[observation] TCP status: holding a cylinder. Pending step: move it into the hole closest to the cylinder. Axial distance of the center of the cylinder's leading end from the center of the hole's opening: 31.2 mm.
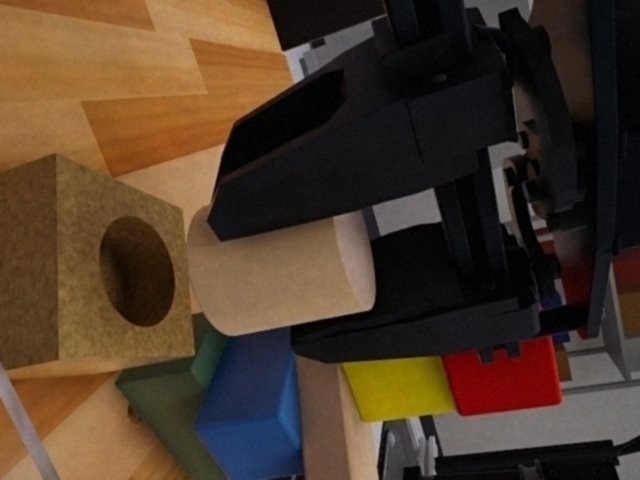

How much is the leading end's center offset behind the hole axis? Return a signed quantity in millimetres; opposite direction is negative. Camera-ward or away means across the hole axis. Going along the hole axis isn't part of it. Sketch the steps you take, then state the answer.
Leading end at (223, 269), hole at (140, 270)
Gap along the axis ≈ 31.2 mm
Pushed straight in, it lands at (105, 297)
Its miss has a component of 40.3 px toward the viewer
Scale that way ≈ 2.72 px/mm
Offset = 40.3 / 2.72 = 14.8 mm
So: -14.8
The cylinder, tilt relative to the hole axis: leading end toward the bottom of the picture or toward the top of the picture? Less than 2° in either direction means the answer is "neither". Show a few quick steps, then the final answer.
Leading end at (223, 269)
20 mm back along its center line: (310, 249)
If it were straight, that would be at (309, 249)
The difference has a component of 0.3 px toward the bottom of the picture
At about 4.91 px/mm, that's 0.3 / 4.91 = 0.1 mm
Its rear end leans asin(0.1 / 20) = 0° that way
So: neither
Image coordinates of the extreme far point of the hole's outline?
(172, 263)
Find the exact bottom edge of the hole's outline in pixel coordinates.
(154, 325)
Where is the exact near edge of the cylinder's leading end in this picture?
(189, 279)
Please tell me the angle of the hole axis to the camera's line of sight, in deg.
53°
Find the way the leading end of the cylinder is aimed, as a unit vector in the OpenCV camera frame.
[-0.94, 0.22, 0.28]
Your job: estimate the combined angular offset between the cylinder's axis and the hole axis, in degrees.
0°
